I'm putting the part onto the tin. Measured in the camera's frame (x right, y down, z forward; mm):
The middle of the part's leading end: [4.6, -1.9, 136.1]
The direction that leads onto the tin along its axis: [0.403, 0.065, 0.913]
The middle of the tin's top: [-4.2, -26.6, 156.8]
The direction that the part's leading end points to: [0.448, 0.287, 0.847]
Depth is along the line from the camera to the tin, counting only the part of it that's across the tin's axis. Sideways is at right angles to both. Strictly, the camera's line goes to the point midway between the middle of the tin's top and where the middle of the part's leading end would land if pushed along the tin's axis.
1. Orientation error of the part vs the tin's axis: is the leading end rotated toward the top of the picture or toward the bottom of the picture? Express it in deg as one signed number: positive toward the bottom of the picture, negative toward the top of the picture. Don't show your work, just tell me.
+11
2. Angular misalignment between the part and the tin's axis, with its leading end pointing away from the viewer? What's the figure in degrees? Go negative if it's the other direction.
-8
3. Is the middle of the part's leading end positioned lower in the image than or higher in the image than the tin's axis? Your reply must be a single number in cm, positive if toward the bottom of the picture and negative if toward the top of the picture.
+1.79
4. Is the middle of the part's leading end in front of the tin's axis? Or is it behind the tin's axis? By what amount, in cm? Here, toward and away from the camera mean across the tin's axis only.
2.46 cm in front
